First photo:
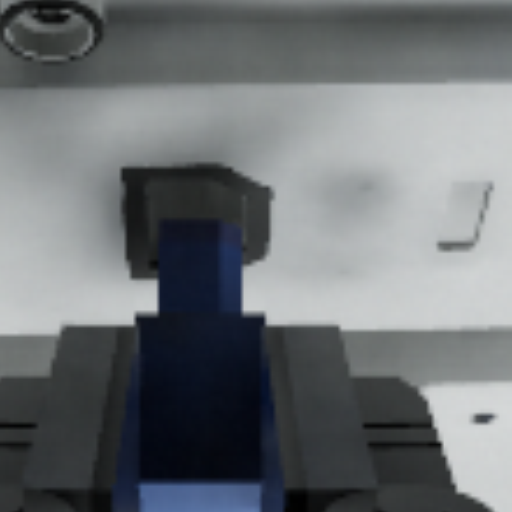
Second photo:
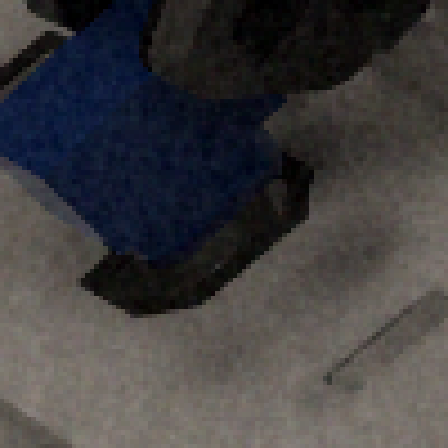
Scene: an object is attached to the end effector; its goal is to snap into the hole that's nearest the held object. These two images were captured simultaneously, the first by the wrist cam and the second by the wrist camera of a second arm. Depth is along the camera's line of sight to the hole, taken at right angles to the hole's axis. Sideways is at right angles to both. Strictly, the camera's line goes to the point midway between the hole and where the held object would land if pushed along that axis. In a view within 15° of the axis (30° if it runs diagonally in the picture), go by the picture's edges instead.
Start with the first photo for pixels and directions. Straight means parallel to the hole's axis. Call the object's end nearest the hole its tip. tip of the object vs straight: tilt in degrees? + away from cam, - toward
-7°
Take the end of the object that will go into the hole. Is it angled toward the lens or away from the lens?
Toward the lens
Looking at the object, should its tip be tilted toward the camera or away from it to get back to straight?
away
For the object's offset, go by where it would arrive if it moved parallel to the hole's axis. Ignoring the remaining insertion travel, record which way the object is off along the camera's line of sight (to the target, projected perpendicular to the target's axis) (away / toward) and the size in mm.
Toward, 1.6 mm
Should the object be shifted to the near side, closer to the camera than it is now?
No
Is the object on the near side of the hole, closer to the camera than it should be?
Yes
